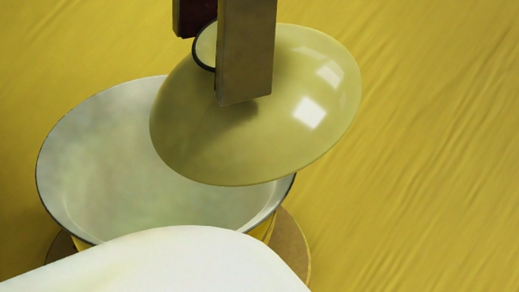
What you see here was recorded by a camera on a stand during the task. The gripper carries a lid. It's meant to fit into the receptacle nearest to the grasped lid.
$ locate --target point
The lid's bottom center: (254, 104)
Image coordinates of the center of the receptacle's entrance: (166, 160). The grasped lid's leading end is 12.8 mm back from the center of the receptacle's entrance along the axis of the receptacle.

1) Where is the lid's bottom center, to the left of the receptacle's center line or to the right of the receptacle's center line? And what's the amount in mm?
Right, 32 mm
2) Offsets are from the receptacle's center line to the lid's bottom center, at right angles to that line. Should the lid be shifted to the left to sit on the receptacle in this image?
Yes
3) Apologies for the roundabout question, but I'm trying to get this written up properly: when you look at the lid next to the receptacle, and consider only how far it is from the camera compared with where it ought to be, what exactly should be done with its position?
Move it closer to the camera
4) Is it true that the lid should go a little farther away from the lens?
No
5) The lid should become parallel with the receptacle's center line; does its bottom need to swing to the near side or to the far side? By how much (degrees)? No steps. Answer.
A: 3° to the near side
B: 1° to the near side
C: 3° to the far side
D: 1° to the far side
A
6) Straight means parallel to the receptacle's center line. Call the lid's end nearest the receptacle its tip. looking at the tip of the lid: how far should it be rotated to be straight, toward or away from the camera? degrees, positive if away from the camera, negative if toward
-3°
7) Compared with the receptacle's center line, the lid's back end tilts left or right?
Left
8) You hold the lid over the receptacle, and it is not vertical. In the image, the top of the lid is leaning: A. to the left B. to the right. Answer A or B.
A
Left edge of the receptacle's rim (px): (40, 173)
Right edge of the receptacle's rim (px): (292, 147)
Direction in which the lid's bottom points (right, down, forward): [0.28, 0.70, 0.66]
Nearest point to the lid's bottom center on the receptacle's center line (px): (162, 132)
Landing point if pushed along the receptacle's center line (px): (257, 132)
